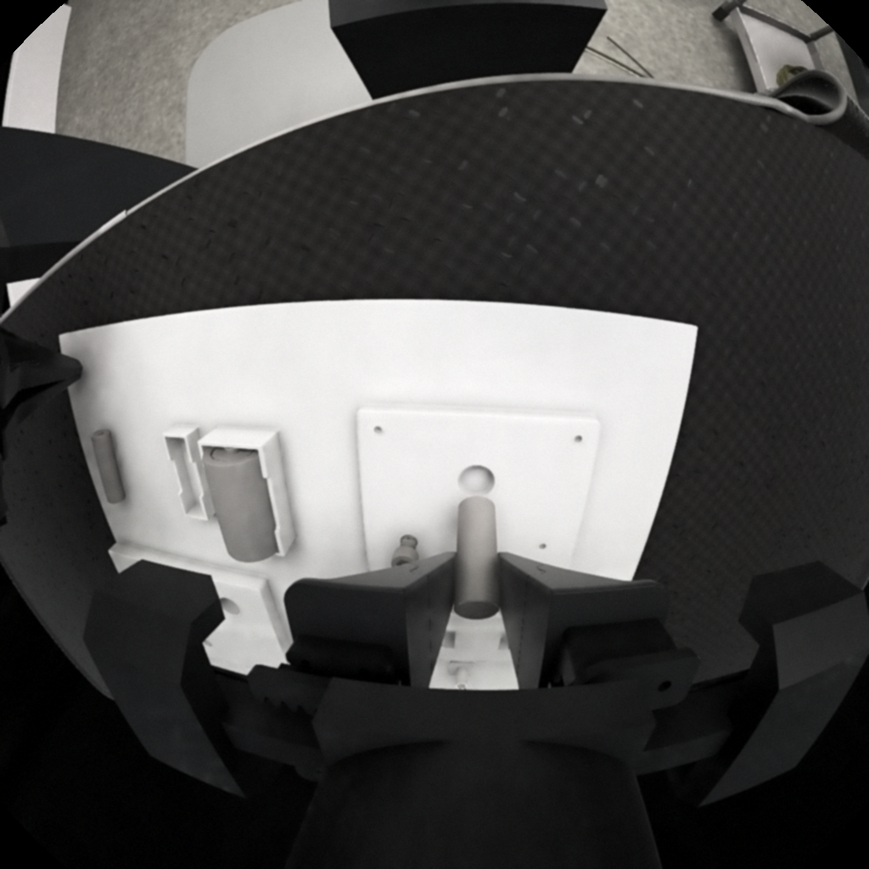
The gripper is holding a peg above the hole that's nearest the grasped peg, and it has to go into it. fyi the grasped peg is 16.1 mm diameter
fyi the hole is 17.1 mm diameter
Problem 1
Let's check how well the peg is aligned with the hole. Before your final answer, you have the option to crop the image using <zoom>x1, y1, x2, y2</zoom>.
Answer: <zoom>350, 440, 600, 690</zoom>
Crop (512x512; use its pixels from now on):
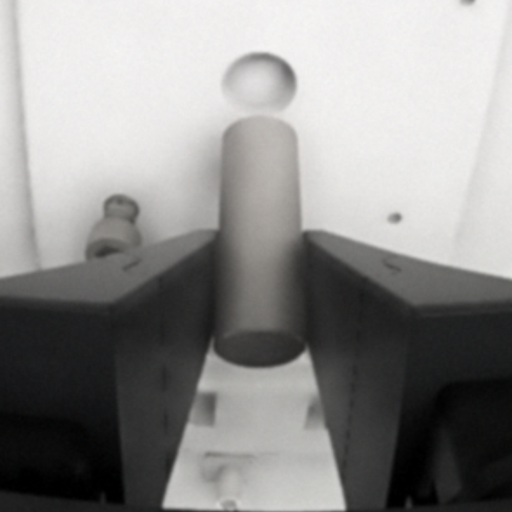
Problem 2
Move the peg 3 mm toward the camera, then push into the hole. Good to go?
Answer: No. Swing the peg's rear end 16° toward the camera, pivoting on its leading end. Then make that move, and push it straight in.
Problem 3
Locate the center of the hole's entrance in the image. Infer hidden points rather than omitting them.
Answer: (259, 86)
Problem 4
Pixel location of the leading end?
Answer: (259, 139)
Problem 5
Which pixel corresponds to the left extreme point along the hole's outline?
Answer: (221, 88)
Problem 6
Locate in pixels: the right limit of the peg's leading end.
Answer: (297, 138)
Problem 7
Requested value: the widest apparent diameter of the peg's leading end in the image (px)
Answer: 76 px
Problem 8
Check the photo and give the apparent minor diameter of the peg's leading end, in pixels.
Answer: 50 px
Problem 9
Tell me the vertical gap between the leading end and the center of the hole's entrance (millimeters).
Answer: 17 mm
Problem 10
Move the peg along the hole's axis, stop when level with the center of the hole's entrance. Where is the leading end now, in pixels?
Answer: (258, 99)
